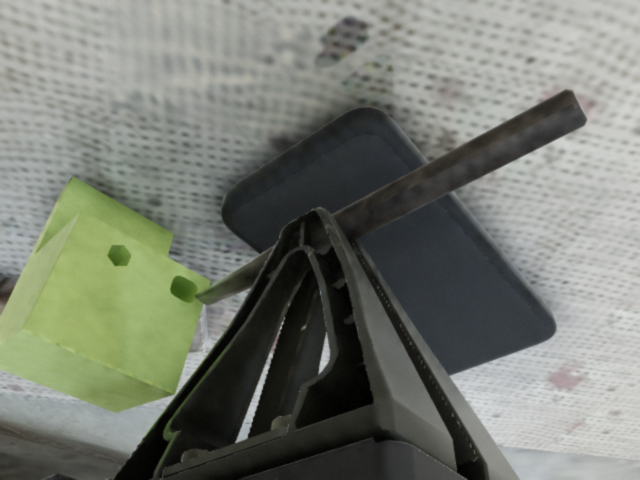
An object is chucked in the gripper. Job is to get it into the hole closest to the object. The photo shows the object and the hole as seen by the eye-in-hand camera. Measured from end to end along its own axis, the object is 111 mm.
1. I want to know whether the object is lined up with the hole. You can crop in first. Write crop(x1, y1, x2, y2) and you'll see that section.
crop(130, 250, 260, 380)
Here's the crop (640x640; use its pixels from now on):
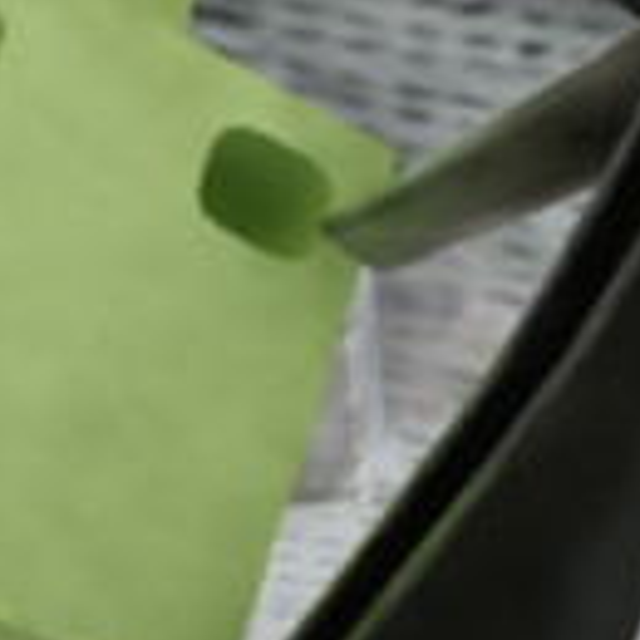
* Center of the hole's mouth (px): (266, 193)
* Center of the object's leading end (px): (355, 246)
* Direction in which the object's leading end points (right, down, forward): [-0.78, 0.40, 0.47]
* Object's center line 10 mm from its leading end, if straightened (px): (447, 200)
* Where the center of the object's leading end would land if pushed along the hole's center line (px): (325, 261)

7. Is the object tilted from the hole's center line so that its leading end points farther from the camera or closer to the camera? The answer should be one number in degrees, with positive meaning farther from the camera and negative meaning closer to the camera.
-14

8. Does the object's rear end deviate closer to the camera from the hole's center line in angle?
No

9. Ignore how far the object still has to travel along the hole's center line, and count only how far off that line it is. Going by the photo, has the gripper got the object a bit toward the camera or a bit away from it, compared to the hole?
A bit away from the camera, 1 mm.

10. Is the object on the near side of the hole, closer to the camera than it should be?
No
